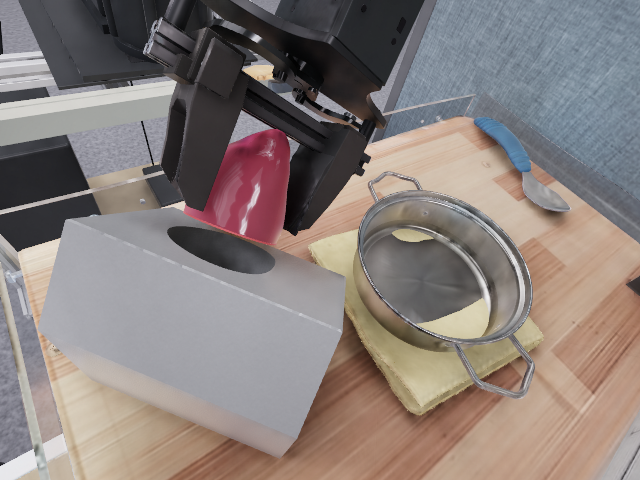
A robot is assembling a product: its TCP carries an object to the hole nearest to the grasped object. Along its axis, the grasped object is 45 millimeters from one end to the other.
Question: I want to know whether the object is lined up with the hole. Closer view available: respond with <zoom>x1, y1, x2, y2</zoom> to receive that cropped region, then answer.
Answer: <zoom>90, 100, 350, 360</zoom>
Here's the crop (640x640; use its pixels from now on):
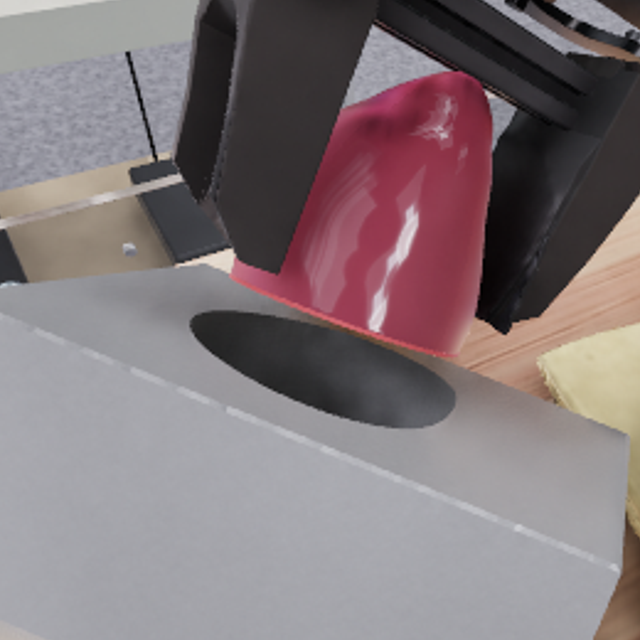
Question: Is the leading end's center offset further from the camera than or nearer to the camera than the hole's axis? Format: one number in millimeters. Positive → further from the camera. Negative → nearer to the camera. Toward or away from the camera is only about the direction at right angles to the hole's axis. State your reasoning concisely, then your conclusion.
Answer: Leading end at [353, 319], hole at [334, 365]
Gap along the axis ≈ 5.8 mm
Pushed straight in, it lands at [342, 350]
Its miss has a component of 17.0 px further from the camera
Scale that way ≈ 1.66 px/mm
Offset = 17.0 / 1.66 = 10.2 mm
Final answer: 10.2
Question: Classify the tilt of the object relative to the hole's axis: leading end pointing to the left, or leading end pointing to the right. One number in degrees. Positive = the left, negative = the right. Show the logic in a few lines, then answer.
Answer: Leading end at [353, 319]
30 mm back along its center line: [413, 153]
If it were straight, that would be at [411, 151]
The difference has a component of 2.6 px to the right
At about 6.16 px/mm, that's 2.6 / 6.16 = 0.4 mm
Its back end leans asin(0.4 / 30) = 1° that way, so its leading end points to the left
Final answer: 1
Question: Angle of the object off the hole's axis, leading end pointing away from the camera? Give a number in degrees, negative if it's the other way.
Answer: -9
